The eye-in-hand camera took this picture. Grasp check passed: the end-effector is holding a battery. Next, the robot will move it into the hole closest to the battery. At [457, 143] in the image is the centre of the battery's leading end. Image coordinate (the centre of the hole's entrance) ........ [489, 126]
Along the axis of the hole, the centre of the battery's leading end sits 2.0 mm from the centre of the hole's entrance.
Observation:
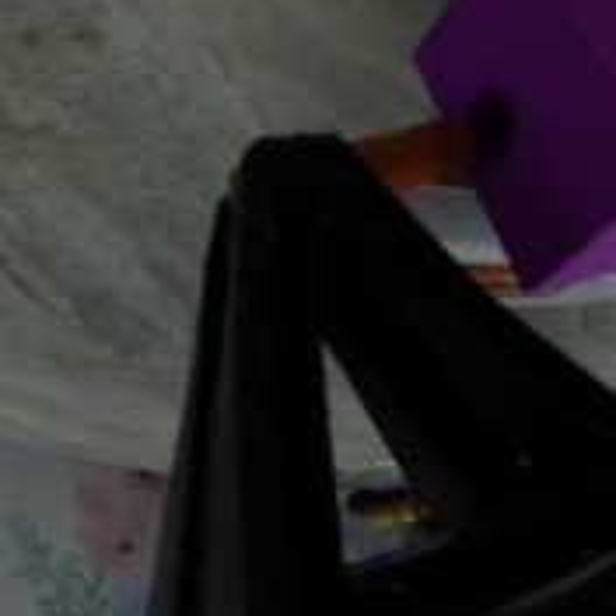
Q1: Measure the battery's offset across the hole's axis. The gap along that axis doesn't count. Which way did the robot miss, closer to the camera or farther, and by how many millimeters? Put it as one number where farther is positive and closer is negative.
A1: +6.7 mm
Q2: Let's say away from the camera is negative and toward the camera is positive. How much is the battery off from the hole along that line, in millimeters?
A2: -6.7 mm
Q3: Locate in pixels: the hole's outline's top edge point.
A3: [487, 88]
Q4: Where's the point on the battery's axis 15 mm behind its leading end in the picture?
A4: [391, 162]
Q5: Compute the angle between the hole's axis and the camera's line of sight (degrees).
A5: 50 degrees
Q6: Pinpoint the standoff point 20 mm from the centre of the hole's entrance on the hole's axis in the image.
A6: [392, 131]
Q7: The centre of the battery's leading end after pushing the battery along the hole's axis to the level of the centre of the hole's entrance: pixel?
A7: [466, 142]
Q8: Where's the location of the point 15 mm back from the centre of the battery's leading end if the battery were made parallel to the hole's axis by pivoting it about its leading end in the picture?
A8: [385, 147]
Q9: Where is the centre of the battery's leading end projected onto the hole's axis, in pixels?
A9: [480, 127]
